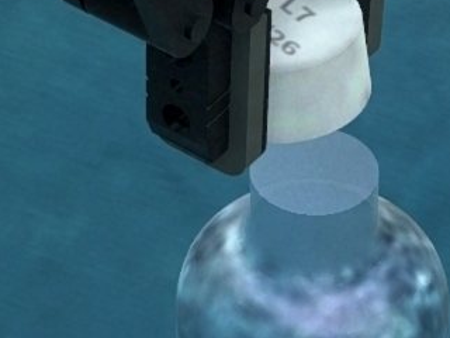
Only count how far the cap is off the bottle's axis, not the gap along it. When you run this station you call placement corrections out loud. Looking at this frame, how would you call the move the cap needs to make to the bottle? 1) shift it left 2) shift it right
2
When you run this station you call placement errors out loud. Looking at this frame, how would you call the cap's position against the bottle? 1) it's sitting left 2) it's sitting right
1
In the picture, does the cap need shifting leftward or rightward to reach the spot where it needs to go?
It needs shifting rightward.
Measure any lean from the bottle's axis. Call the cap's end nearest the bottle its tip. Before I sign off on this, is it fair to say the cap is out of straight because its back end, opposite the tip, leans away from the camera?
Yes
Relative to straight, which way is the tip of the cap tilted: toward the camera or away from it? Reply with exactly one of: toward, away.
toward
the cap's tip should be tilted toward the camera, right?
no
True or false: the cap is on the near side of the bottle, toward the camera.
True
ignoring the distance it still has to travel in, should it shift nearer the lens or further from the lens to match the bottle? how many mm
further from the lens, 13.6 mm
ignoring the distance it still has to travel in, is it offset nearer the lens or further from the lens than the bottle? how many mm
nearer the lens, 13.6 mm
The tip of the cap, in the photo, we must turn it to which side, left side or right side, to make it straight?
left
